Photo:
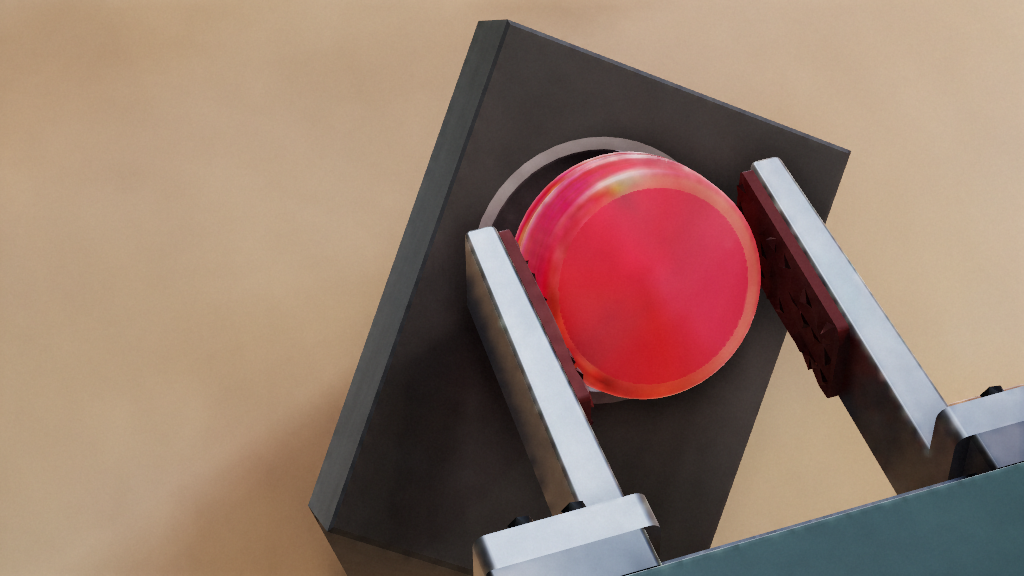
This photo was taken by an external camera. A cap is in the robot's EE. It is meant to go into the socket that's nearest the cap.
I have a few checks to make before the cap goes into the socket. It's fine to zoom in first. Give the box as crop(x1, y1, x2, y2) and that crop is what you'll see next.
crop(340, 0, 790, 450)
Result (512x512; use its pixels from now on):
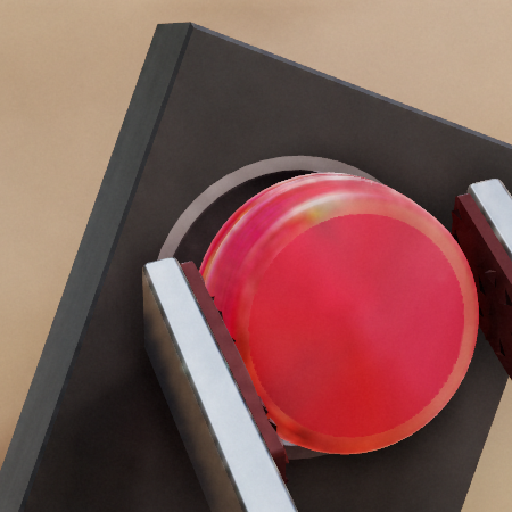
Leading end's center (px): (321, 305)
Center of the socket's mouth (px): (297, 308)
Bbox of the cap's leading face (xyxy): [191, 172, 447, 436]
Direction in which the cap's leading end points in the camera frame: [-0.26, -0.18, 0.95]
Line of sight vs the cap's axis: 20.8°
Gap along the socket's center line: 0.0036 m
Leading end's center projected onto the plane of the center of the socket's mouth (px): (314, 303)
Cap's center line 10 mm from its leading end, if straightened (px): (341, 312)
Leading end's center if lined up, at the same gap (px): (303, 310)
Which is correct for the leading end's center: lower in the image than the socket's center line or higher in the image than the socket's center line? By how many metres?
0.0016 m higher
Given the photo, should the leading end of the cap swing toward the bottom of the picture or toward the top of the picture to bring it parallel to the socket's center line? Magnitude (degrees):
3.8° down
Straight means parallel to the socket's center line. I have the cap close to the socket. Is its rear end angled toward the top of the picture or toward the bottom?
Bottom
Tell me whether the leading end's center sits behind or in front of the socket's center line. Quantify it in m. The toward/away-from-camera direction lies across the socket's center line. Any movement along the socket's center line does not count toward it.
0.0024 m behind
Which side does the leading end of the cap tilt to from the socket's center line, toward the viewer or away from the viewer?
Toward
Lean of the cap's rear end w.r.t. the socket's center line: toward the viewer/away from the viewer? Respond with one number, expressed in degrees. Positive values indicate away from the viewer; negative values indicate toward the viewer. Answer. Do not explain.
+2.5
